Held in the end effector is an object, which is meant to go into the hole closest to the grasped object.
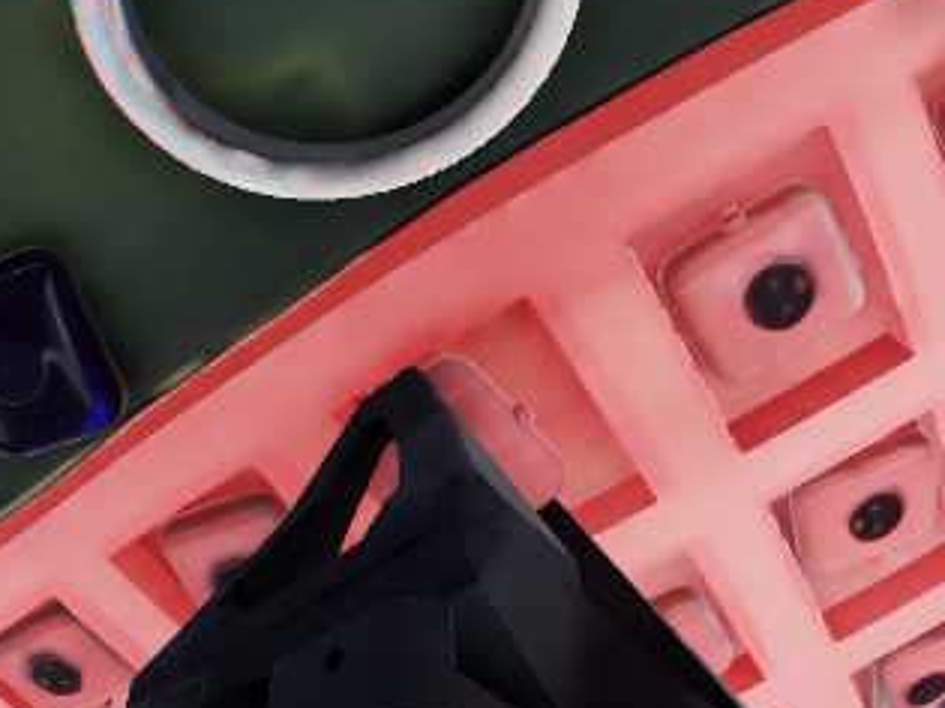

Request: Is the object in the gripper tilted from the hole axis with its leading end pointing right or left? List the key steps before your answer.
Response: Leading end at (451, 452)
10 mm back along its center line: (457, 481)
If it were straight, that would be at (453, 479)
The difference has a component of 2.8 px right
At about 5.0 px/mm, that's 2.8 / 5.0 = 0.6 mm
Its rear end leans asin(0.6 / 10) = 3° that way, so its leading end points left
=> left
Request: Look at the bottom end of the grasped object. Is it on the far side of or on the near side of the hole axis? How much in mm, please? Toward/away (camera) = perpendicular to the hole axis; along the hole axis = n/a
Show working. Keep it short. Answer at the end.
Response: Leading end at (451, 452), hole at (502, 459)
Gap along the axis ≈ 3.9 mm
Pushed straight in, it lands at (450, 442)
Its miss has a component of 24.2 px to the near side
Scale that way ≈ 3.92 px/mm
Offset = 24.2 / 3.92 = 6.2 mm
=> near side, 6.2 mm
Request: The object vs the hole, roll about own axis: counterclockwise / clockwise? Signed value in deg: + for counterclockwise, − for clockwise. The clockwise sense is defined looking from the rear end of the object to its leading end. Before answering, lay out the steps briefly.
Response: Across its leading end, its midline runs from (389, 497) to (516, 404)
Matched to the hole, that would run from (384, 492) to (521, 411)
So it's rolled about 7° counterclockwise
=> 7
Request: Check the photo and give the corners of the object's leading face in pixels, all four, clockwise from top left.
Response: (323, 440), (452, 338), (572, 463), (450, 548)
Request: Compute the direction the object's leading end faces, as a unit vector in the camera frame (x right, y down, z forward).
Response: [-0.13, -0.56, 0.82]
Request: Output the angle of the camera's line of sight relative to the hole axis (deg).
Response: 33 degrees
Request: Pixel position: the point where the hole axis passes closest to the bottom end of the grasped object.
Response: (504, 469)
